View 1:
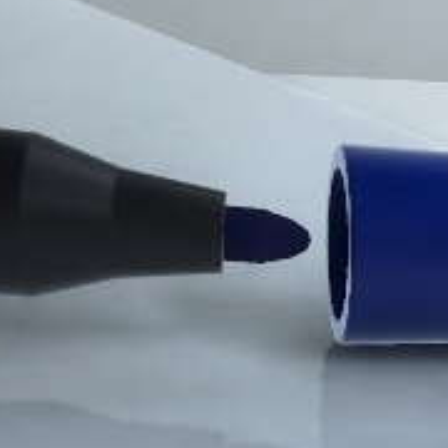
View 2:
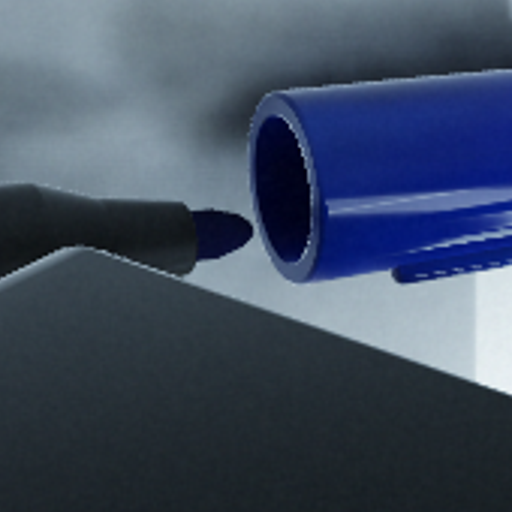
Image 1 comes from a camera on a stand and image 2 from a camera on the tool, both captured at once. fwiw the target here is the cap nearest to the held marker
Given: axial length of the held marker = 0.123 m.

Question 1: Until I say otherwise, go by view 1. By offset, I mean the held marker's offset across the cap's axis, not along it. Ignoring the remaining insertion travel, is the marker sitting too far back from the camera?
No.
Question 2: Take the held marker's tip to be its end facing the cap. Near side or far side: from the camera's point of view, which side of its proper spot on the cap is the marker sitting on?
Near side
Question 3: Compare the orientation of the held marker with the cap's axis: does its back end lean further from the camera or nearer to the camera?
Further
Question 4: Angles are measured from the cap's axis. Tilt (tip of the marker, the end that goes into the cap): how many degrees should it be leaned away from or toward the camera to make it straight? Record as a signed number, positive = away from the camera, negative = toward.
4°
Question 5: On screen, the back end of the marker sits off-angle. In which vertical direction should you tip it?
Down
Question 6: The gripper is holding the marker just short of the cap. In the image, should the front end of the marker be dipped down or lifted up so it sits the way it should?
up
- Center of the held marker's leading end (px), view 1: (311, 240)
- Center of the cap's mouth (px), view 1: (337, 244)
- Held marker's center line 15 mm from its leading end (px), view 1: (119, 223)
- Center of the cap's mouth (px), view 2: (282, 189)
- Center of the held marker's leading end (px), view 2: (252, 229)
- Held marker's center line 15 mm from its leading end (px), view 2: (98, 247)
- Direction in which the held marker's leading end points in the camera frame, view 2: [0.95, -0.11, 0.29]
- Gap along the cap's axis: 0.0027 m
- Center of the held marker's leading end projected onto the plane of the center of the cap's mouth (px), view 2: (279, 225)
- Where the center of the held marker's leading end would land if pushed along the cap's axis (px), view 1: (343, 241)
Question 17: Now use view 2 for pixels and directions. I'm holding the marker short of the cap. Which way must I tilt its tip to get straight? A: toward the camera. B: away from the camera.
A
